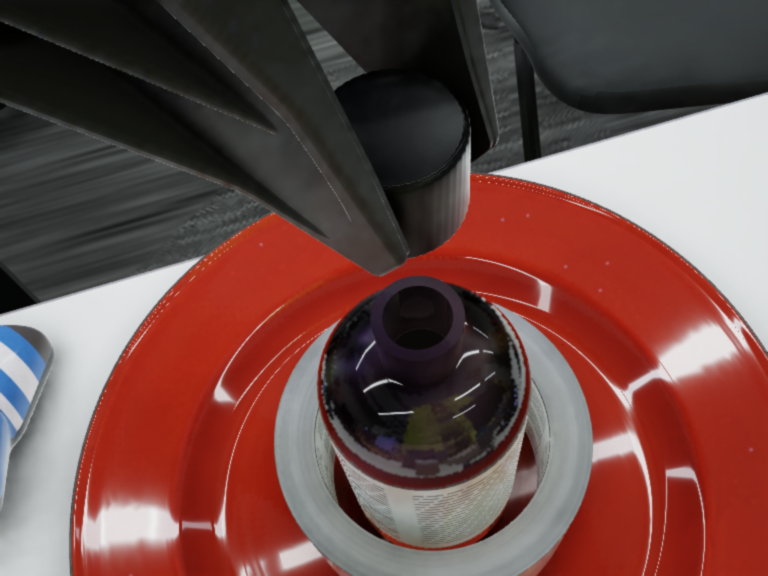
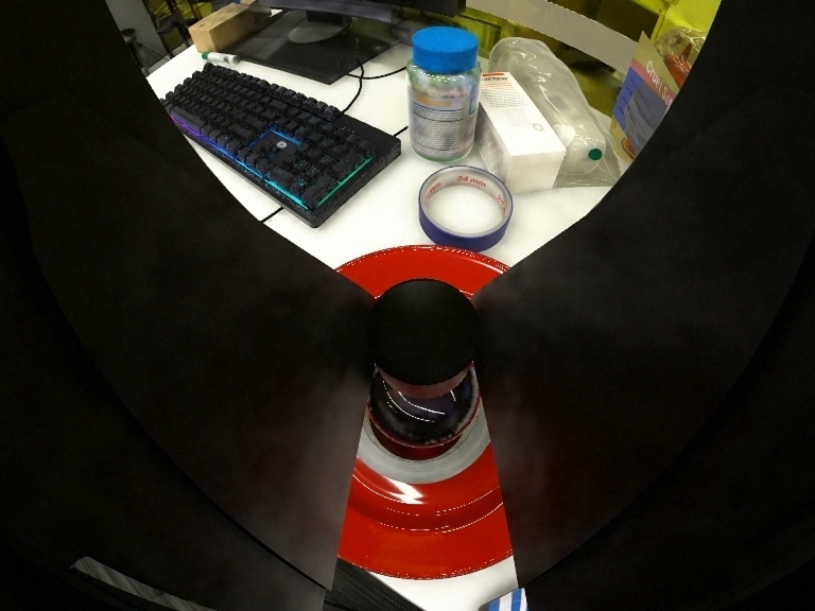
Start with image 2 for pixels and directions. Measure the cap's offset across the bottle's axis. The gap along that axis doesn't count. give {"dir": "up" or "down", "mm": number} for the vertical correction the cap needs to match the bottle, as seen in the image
{"dir": "up", "mm": 2.7}
